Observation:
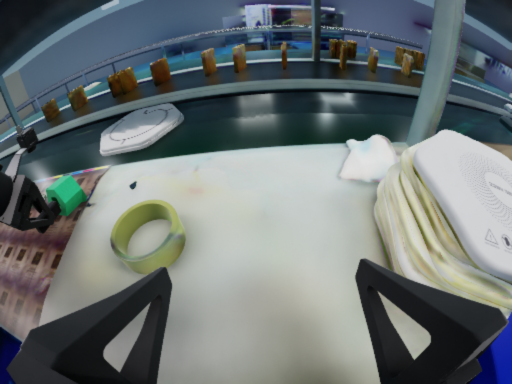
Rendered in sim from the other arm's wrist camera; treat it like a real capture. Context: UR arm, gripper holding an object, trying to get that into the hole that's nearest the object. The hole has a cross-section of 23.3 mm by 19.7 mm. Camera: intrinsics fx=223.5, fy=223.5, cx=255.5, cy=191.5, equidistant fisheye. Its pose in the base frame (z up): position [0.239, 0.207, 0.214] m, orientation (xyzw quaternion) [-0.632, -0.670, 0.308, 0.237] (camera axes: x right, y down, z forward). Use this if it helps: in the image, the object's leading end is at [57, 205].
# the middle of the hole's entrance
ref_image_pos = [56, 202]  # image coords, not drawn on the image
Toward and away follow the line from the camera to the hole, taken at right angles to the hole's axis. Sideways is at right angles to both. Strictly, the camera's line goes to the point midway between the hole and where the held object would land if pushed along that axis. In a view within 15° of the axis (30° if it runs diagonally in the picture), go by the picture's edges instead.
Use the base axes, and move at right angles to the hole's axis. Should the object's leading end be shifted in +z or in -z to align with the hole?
+z
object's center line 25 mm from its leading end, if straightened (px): [47, 214]
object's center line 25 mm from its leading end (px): [48, 215]

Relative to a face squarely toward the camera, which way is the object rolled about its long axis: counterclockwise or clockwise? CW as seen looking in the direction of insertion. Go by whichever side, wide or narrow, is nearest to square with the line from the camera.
clockwise

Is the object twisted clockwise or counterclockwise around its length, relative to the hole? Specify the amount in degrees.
Unclear from this view: probably between 9° clockwise and 28° counterclockwise. A closer look or another angle would help.
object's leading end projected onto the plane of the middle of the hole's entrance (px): [57, 204]

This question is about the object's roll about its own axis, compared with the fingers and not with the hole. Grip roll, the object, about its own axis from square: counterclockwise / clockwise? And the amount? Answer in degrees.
Unclear from this view: somewhere between 19° clockwise and 18° counterclockwise. I'd look again from closer, or from another side.

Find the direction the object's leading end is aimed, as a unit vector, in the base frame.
[-0.99, -0.04, -0.13]

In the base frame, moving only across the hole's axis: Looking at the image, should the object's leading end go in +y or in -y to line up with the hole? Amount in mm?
Unclear from this view: probably between 15.0 mm -y and 0.0 mm. I'd look again from closer, or from another side.

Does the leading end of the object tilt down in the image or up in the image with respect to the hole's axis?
up
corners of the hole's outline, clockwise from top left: [50, 197], [55, 197], [61, 208], [56, 208]
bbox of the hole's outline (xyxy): [50, 197, 61, 208]
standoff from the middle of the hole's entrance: 1.2 mm

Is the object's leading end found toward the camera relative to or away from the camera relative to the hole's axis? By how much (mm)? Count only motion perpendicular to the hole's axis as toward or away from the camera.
Hard to tell from this view: probably between 6.0 mm toward and 13.0 mm away. A closer look or another angle would help.
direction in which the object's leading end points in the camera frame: [0.06, -0.61, 0.79]

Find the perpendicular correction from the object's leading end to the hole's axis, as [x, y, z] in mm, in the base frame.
[-0.8, -1.9, 3.7]

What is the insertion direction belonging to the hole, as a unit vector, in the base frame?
[-0.98, 0.00, -0.21]
